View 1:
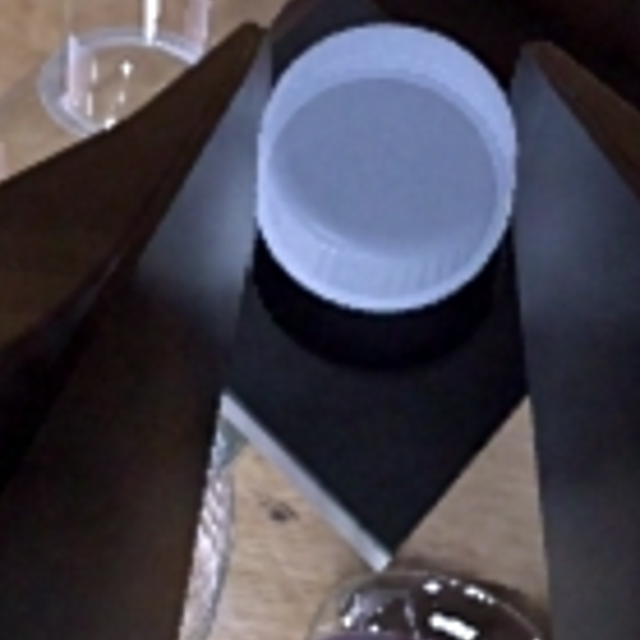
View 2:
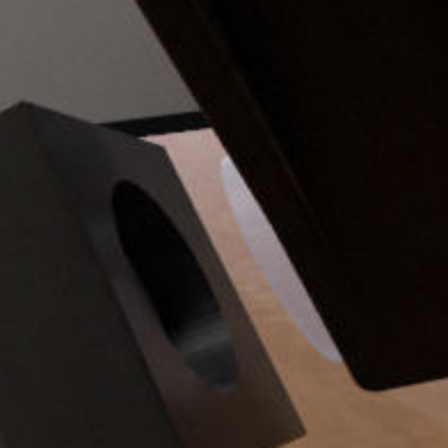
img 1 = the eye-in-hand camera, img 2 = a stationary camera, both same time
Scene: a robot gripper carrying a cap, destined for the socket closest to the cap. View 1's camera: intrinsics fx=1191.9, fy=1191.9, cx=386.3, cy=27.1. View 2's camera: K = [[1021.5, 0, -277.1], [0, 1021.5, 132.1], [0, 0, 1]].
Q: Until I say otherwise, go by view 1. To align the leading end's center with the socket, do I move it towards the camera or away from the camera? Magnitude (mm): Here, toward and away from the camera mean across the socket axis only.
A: 2.5 mm towards

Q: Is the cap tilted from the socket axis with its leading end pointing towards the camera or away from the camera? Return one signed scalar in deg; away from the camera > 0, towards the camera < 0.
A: 0

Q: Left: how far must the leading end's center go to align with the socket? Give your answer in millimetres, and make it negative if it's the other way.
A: -0.8
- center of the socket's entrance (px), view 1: (378, 242)
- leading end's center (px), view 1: (381, 182)
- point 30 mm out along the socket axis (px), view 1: (396, 144)
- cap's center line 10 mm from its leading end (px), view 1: (387, 148)
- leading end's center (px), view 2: (282, 256)
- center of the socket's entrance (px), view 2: (175, 282)
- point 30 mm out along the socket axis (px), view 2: (418, 184)
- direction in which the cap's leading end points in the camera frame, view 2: [-0.70, 0.46, 0.55]
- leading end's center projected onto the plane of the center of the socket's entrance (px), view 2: (185, 293)
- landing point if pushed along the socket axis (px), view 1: (375, 221)
